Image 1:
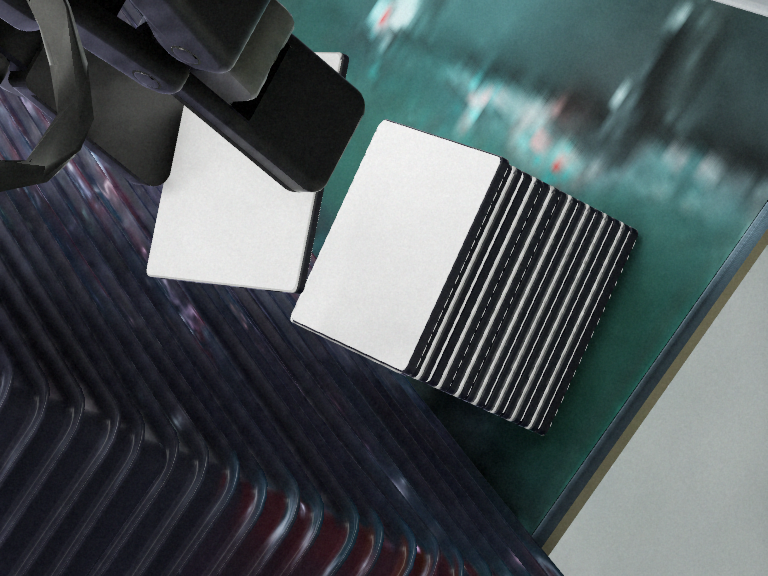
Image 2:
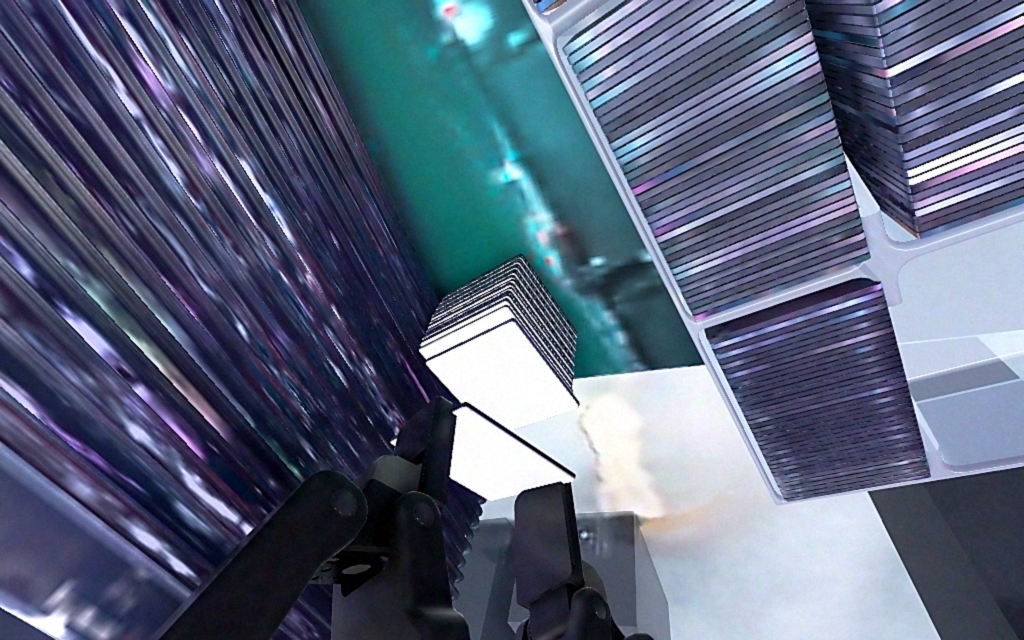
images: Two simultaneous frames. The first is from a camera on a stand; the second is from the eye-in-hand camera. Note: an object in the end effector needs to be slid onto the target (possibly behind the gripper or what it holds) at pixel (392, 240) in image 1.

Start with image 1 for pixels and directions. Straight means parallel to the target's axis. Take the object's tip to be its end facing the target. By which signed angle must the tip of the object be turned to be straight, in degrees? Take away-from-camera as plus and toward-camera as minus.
-9.0°

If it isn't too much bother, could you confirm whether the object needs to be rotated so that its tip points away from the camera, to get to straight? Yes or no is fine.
No

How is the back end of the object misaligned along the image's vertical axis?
Tilted down

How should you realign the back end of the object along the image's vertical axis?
Tilt it up

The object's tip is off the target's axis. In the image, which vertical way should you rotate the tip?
Down

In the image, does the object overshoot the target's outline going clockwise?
No.

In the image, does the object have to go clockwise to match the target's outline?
Yes.
